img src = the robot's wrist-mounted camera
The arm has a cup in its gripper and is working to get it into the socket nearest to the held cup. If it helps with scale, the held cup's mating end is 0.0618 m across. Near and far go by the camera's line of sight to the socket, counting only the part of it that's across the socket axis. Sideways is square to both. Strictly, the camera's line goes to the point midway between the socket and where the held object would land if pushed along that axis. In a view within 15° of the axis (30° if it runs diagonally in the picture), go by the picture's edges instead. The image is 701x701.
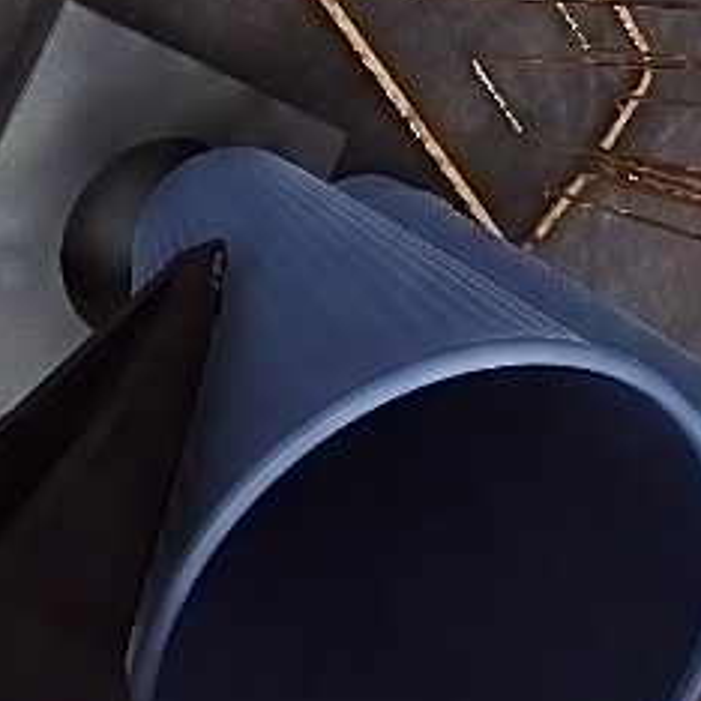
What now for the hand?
Swing the cup's rear end 11° up in the image and 3° away from the camera, pivoting on its leading end. Move the cup 13.1 mm down in the image and 9.7 mm towards the camera. Then push it straight in.
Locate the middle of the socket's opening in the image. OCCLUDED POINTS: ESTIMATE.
(167, 242)
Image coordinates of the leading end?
(228, 238)
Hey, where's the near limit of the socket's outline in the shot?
(94, 174)
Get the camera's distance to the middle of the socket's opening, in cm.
19.2 cm
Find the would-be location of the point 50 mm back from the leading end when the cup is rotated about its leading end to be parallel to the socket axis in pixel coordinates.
(329, 323)
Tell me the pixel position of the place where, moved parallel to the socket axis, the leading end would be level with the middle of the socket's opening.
(217, 228)
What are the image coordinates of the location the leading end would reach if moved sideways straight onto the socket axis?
(177, 253)
